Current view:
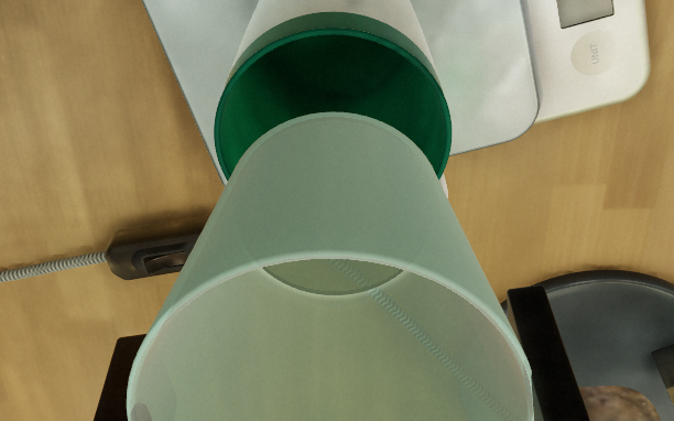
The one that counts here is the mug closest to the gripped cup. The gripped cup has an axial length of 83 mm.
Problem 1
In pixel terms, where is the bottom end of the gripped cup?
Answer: [334, 208]
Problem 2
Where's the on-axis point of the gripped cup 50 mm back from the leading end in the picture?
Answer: [332, 319]
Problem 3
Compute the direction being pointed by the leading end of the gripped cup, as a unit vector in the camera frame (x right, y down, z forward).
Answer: [0.02, -0.48, 0.88]
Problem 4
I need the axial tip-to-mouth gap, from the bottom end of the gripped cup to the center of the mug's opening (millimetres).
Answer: 37.3 mm
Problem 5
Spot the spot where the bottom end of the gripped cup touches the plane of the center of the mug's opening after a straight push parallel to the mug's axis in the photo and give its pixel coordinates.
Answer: [334, 141]
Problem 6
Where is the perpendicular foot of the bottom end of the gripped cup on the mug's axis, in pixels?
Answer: [331, 209]
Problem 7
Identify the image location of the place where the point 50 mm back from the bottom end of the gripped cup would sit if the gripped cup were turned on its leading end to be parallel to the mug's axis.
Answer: [332, 334]
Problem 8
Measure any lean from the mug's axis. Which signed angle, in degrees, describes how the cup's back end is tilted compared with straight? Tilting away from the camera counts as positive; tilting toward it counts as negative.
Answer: -5°
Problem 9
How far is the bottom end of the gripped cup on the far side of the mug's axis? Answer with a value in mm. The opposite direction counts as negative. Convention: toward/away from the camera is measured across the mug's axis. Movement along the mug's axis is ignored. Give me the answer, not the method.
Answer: -0.1
